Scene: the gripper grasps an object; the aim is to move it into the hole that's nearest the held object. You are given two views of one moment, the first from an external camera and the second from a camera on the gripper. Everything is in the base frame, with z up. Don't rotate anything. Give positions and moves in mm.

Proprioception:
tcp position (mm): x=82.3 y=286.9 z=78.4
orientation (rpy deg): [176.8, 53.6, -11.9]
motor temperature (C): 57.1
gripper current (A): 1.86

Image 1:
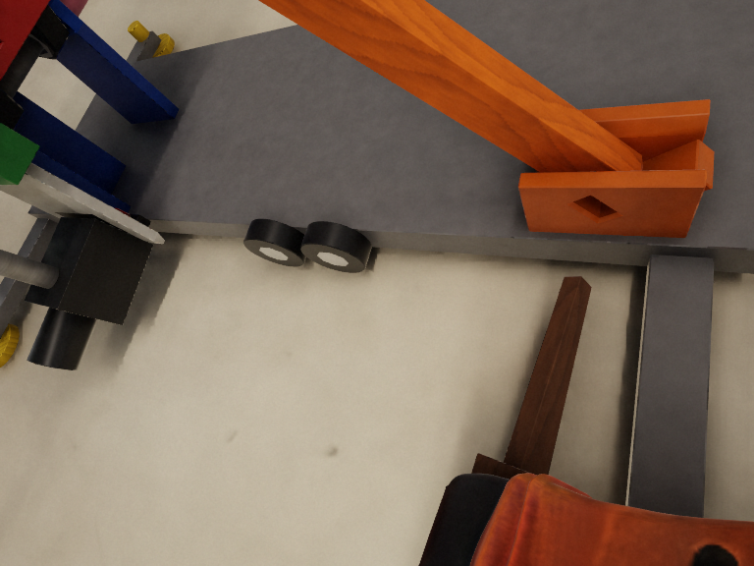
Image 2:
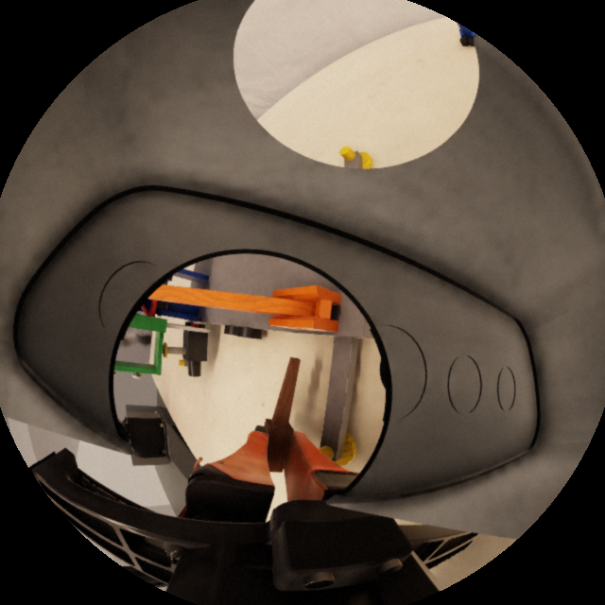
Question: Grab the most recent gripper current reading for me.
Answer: 1.86 A
